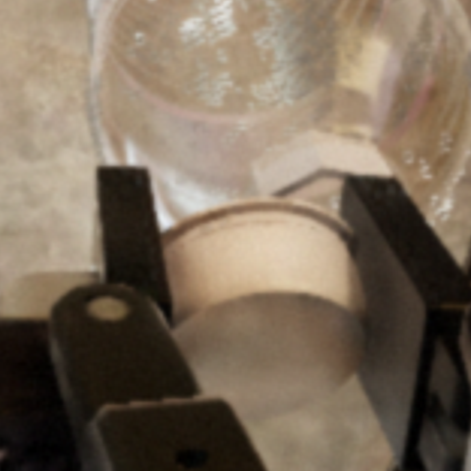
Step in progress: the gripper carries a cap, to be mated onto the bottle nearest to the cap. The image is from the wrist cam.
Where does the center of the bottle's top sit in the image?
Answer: (330, 244)
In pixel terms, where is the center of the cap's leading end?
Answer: (245, 274)
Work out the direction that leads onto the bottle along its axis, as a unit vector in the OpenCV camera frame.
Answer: [-0.01, -0.44, 0.90]
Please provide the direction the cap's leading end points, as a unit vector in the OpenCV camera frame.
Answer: [-0.08, -0.67, 0.74]
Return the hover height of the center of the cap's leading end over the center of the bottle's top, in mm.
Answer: 9.9 mm
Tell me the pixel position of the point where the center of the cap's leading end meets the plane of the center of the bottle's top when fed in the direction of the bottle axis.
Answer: (236, 234)
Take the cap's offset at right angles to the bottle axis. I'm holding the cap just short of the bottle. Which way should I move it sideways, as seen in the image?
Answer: Right.
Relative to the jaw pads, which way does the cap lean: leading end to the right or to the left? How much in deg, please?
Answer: Left, 3.8 deg
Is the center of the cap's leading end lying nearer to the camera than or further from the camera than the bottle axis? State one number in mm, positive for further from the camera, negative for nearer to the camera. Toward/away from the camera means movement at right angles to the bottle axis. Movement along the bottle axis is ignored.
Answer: -5.6
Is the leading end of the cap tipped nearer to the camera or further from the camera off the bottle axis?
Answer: Nearer
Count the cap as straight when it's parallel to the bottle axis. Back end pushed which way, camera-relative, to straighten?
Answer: Toward the camera.
